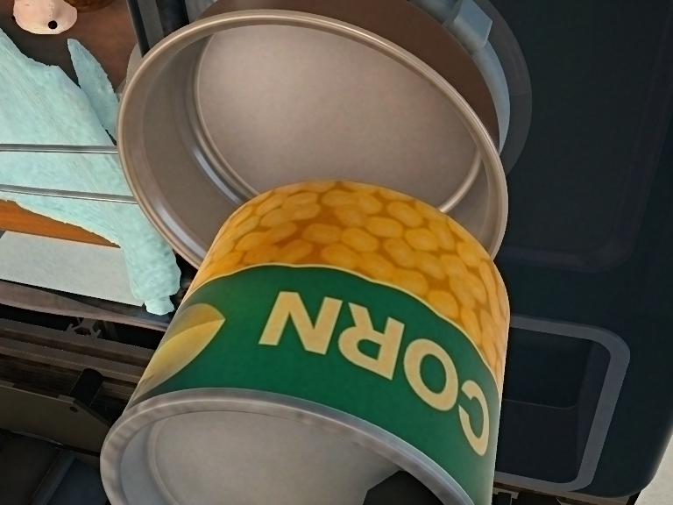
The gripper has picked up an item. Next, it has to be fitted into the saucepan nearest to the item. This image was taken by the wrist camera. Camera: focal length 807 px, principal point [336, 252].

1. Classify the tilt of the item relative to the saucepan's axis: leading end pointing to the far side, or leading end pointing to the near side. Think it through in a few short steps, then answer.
If it were straight, the item would be seen about 51° from end-on
It's seen about 46° from end-on
Its rear end leans 51 - 46 = 5° to the near side, so its leading end points to the far side
Answer: Far side
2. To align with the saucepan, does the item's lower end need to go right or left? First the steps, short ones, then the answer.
Leading end at [355, 301], saucepan at [305, 195]
Gap along the axis ≈ 28.2 mm
Pushed straight in, it lands at [383, 215]
Its miss has a component of 80.2 px right
Scale that way ≈ 4.13 px/mm
Offset = 80.2 / 4.13 = 19.4 mm
Answer: Left
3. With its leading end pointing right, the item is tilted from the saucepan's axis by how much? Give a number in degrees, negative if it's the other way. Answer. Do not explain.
0
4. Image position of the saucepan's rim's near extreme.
[354, 41]
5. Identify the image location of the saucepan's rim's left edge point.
[129, 128]
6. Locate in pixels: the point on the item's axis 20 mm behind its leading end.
[334, 371]
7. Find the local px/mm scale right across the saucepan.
4.1
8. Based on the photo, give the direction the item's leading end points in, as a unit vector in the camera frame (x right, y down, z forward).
[0.23, -0.65, 0.73]
